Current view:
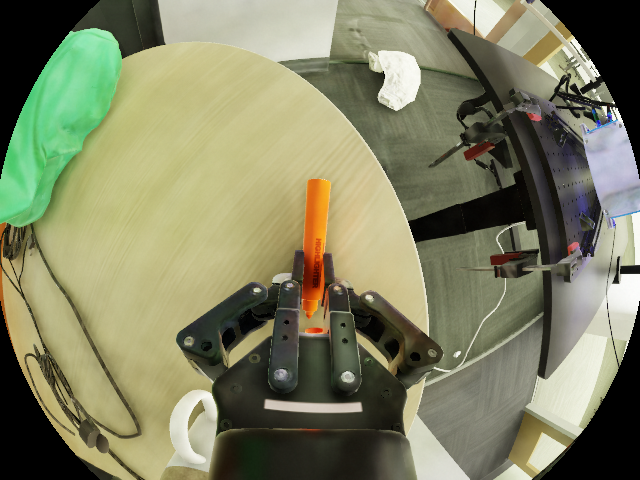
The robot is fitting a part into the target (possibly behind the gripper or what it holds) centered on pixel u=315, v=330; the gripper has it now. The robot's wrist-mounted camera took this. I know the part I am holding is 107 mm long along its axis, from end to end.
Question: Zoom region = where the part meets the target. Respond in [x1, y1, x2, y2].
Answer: [250, 260, 350, 360]
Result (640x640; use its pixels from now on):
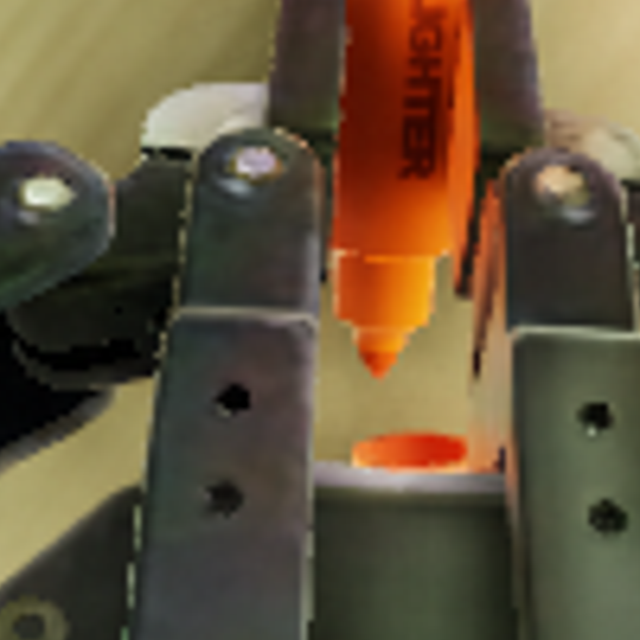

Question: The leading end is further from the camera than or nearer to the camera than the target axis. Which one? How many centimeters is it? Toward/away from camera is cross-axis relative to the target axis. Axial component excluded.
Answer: Can't tell exactly from this view: probably between 0.5 cm nearer and 0.6 cm further. A closer look or another angle would help.

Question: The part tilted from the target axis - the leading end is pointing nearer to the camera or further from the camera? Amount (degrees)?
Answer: further, 5°

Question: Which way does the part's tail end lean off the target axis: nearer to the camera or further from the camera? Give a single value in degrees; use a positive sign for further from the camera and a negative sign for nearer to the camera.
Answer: -5

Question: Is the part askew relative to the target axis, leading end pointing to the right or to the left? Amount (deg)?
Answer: left, 5°

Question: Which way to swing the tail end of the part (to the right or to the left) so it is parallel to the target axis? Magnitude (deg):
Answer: left, 5°

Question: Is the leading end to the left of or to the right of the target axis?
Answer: left

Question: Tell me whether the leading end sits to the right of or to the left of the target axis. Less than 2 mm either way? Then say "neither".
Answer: left
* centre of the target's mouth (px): (417, 450)
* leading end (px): (376, 382)
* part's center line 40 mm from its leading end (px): (399, 61)
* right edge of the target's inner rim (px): (467, 449)
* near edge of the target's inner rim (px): (418, 466)
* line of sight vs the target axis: 71°
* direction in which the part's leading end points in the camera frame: [-0.07, 1.00, 0.01]
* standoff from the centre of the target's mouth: 0.9 cm
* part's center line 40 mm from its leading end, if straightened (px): (369, 57)
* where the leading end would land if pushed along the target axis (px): (378, 451)
